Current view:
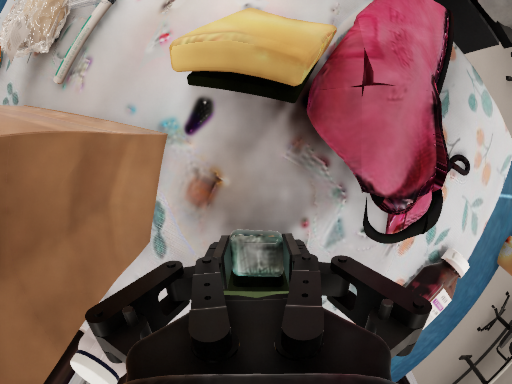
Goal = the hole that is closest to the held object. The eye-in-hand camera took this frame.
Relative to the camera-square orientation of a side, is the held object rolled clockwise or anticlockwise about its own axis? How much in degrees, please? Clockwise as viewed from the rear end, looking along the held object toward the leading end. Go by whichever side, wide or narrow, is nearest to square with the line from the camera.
0 deg
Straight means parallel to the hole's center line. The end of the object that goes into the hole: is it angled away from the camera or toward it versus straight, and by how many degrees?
Toward the camera, 5°
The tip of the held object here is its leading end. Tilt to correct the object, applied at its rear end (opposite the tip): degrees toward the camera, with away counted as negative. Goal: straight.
5°
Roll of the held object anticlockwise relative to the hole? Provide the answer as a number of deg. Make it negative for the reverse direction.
-2
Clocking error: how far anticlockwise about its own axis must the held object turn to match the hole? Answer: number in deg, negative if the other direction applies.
2
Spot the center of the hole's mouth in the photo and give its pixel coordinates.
(258, 279)
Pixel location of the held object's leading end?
(257, 273)
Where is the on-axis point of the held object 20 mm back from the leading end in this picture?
(258, 248)
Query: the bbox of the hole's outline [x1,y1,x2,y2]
[232, 272, 284, 287]
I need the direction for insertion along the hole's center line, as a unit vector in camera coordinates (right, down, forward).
[-0.01, 0.97, 0.24]
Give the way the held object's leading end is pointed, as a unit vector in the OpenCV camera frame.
[-0.02, 0.99, 0.15]
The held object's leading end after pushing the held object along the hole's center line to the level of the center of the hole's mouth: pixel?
(257, 279)
